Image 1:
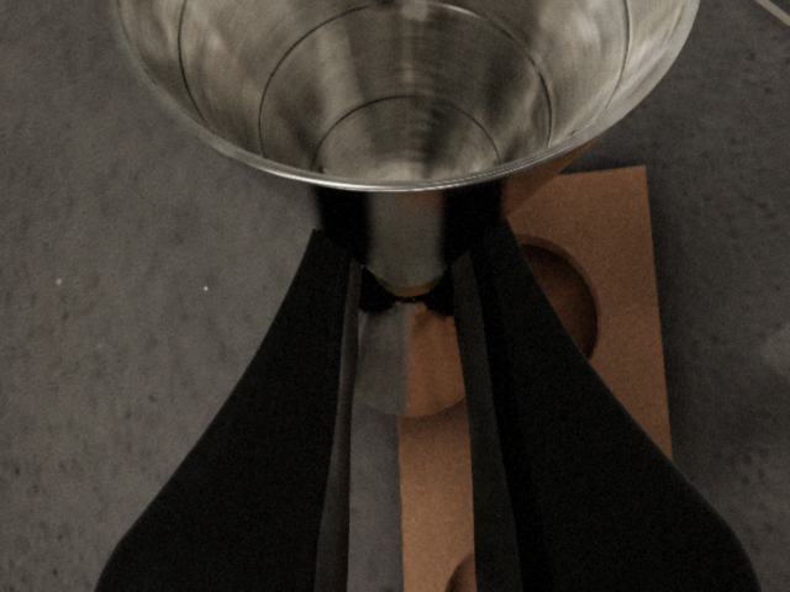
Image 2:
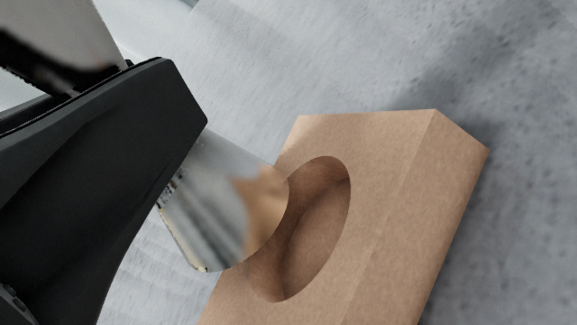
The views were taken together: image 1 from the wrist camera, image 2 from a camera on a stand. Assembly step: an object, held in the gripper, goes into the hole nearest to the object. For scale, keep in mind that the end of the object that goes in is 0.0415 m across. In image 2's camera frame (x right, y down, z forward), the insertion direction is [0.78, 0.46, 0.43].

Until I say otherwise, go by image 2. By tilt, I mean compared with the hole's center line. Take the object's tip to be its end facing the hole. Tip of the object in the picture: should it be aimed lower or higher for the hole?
higher
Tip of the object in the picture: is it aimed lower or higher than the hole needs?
lower
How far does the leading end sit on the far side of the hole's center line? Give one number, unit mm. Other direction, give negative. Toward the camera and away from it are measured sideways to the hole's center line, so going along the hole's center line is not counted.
25.2
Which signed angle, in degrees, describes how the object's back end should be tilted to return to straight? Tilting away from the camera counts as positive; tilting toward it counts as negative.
+12.9°
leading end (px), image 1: x=410, y=337
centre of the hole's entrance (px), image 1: x=510, y=318
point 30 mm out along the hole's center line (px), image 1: x=500, y=307
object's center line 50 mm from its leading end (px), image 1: x=408, y=258
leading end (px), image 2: x=234, y=215
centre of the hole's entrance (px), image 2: x=295, y=225
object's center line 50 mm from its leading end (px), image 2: x=125, y=108
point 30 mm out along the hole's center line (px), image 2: x=207, y=179
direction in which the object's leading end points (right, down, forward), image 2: [0.53, 0.63, 0.58]
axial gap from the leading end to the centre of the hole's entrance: 7.5 mm
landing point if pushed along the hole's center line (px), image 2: x=253, y=225
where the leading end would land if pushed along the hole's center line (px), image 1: x=416, y=338
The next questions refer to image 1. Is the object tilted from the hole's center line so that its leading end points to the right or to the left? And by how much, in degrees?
left, 12.9 deg
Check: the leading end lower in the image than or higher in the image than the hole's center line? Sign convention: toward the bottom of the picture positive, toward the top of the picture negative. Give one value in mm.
5.0
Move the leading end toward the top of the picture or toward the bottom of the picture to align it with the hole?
up
